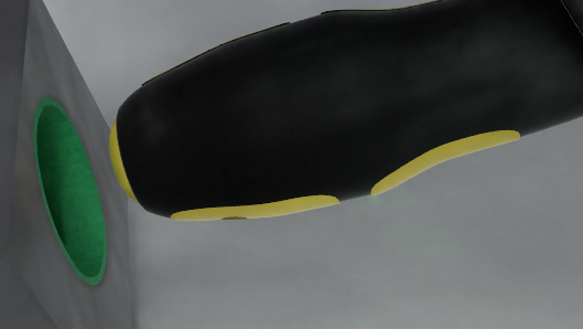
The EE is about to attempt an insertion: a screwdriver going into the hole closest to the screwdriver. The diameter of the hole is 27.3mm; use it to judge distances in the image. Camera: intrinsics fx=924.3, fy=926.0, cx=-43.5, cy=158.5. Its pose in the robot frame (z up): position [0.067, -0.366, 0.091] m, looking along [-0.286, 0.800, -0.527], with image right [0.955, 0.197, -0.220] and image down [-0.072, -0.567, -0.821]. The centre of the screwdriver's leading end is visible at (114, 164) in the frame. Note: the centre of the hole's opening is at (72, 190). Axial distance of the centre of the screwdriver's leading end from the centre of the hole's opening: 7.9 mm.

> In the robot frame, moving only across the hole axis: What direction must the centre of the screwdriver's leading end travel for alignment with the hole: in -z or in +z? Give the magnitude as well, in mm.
-z, 3 mm

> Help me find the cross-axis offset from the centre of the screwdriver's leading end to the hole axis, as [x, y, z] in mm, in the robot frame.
[0.6, 0.1, -2.6]

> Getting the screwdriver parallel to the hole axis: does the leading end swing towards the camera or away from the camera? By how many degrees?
0 degrees

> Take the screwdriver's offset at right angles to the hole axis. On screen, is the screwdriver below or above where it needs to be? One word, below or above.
above

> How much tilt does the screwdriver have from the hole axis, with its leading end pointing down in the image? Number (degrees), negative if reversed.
-1

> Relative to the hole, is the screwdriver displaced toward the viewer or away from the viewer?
Toward the viewer

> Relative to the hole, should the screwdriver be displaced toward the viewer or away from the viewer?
Away from the viewer

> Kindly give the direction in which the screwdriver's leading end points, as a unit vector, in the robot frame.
[-0.98, -0.01, -0.21]
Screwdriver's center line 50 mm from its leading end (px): (479, 69)
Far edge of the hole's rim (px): (94, 183)
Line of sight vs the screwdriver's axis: 77 degrees
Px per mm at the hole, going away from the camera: 1.8
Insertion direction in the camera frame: [-0.88, 0.26, 0.39]
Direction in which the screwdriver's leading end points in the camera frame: [-0.89, 0.25, 0.39]
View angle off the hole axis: 73 degrees
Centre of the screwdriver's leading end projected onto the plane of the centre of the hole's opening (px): (65, 177)
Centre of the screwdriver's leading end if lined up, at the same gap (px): (120, 177)
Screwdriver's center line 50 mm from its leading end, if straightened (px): (478, 65)
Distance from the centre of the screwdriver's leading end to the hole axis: 3 mm
